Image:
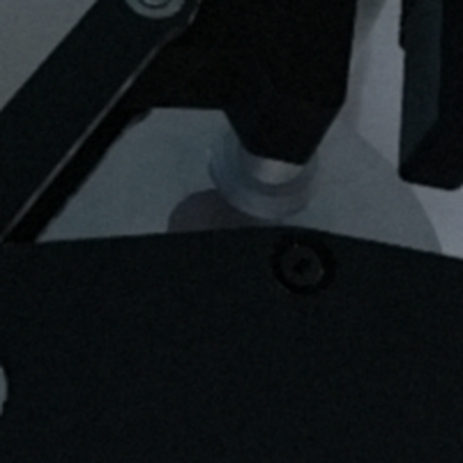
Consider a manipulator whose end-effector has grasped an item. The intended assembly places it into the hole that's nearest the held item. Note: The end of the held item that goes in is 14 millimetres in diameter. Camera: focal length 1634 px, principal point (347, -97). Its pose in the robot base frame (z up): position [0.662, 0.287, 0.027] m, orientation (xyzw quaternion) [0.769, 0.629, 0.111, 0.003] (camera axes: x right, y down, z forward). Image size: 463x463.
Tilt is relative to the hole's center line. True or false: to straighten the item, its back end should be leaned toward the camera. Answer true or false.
false

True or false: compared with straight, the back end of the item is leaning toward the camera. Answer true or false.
true

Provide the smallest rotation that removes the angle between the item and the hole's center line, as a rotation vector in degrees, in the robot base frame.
[-5, -8, -1]

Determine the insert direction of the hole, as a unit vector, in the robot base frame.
[0.77, -0.38, -0.52]

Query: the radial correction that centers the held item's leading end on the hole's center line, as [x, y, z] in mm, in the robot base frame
[0.1, -0.6, 0.6]

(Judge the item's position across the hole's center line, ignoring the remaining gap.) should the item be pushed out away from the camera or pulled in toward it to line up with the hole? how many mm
pulled in toward the camera, 0.8 mm

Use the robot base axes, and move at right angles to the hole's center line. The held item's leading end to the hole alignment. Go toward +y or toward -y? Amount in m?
0.0006 m -y
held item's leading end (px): (262, 171)
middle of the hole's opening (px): (230, 239)
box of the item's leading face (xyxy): [204, 121, 319, 224]
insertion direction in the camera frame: [-0.31, 0.75, 0.59]
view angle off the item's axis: 35°
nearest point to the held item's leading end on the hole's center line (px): (258, 175)
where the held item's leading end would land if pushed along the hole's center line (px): (234, 236)
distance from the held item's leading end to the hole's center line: 0.0008 m
